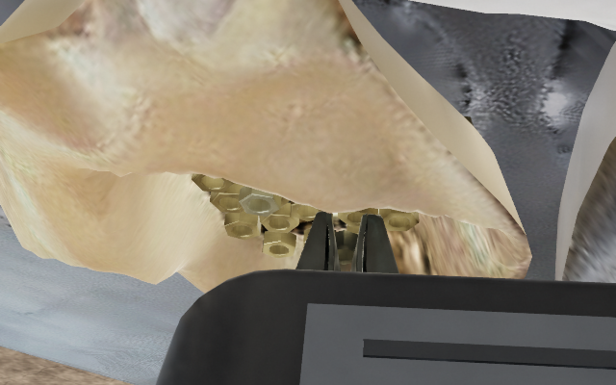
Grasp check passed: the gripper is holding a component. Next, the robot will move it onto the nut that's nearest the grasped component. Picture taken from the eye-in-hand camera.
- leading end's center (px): (344, 239)
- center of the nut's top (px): (307, 212)
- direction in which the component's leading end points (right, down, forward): [0.05, -0.83, 0.55]
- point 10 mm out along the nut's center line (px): (305, 250)
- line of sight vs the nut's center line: 58 deg
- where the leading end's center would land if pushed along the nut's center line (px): (344, 206)
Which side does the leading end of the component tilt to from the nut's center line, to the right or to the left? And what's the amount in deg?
0 deg
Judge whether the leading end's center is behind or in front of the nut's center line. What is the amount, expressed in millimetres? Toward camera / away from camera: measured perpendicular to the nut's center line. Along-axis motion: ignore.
in front, 3 mm
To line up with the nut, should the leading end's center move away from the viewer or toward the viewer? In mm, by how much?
away, 3 mm
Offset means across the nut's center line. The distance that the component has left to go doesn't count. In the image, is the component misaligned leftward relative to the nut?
No
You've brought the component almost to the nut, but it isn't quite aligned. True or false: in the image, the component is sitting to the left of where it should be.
False
